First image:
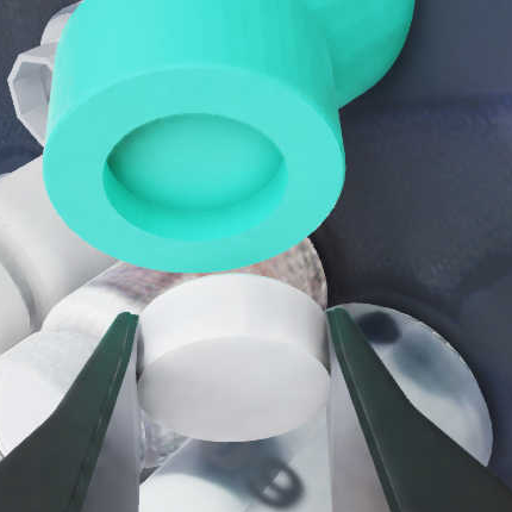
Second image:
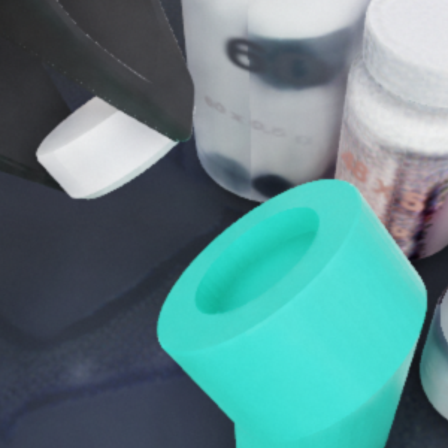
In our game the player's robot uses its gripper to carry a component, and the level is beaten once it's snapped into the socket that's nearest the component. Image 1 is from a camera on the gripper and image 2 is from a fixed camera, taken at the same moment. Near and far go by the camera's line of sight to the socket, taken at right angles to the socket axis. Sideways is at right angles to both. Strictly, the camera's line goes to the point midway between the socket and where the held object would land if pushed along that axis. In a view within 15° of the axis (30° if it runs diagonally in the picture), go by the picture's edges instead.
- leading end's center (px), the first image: [232, 326]
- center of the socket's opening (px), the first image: [196, 181]
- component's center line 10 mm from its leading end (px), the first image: [233, 387]
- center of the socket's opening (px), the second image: [256, 257]
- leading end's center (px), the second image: [138, 155]
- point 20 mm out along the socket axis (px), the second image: [194, 182]
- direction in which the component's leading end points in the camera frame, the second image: [0.50, 0.76, 0.42]
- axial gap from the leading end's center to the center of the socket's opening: 29.9 mm
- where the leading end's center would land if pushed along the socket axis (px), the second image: [235, 270]
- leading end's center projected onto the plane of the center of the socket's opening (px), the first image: [225, 173]
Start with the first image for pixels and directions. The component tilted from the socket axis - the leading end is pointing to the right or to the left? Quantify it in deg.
right, 1°
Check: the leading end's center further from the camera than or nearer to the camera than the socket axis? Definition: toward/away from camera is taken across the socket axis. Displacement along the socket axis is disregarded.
nearer
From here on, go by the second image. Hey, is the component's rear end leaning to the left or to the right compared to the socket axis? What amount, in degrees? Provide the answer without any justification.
right, 1°
